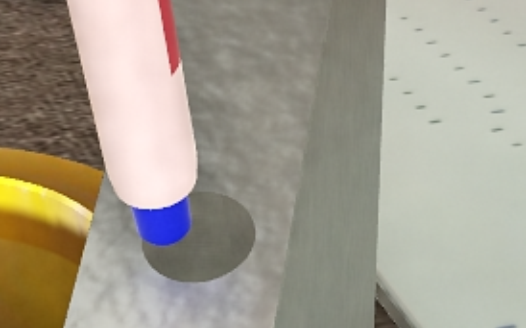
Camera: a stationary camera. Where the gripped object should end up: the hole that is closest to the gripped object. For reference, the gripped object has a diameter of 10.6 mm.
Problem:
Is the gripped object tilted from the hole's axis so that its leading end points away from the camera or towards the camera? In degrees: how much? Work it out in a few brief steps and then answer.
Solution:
If it were straight, the gripped object would be seen about 39° from end-on
It's seen about 44° from end-on
Its back end leans 44 - 39 = 5° away from the camera, so its leading end points towards the camera
=> Towards, 5°

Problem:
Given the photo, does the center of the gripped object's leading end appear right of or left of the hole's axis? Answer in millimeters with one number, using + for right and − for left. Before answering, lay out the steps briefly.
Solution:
Leading end at (165, 228), hole at (198, 236)
Gap along the axis ≈ 2.8 mm
Pushed straight in, it lands at (168, 242)
Its miss has a component of 30.7 px left
Scale that way ≈ 8.19 px/mm
Offset = 30.7 / 8.19 = 3.7 mm
=> -3.7

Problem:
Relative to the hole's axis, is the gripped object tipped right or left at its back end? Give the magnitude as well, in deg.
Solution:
Right, 2°
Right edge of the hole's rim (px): (254, 223)
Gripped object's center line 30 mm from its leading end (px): (126, 36)
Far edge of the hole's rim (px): (188, 193)
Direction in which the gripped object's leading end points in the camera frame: [0.08, 0.65, 0.76]
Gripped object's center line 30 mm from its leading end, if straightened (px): (121, 54)
